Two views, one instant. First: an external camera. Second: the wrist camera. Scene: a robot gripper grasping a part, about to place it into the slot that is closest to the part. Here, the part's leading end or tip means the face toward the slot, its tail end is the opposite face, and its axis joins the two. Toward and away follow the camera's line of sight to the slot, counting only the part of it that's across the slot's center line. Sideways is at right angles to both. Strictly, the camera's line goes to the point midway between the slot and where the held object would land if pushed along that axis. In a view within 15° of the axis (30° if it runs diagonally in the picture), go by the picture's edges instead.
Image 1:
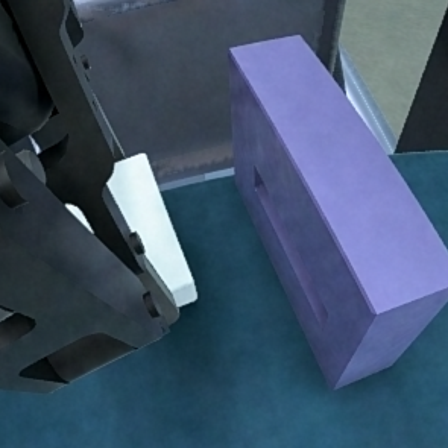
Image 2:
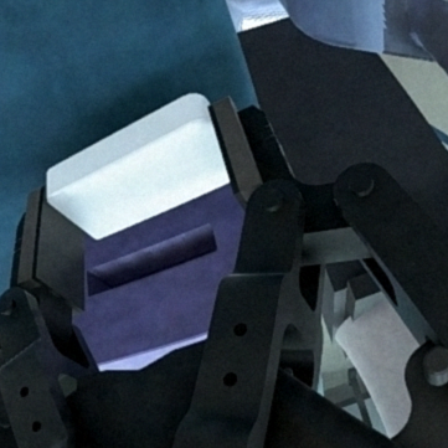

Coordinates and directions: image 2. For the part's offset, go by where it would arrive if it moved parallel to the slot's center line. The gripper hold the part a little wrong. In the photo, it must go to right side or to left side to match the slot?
Left side
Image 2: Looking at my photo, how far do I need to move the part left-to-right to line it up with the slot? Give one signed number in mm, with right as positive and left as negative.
-21.4 mm
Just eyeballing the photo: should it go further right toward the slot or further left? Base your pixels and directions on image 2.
It should go further left.
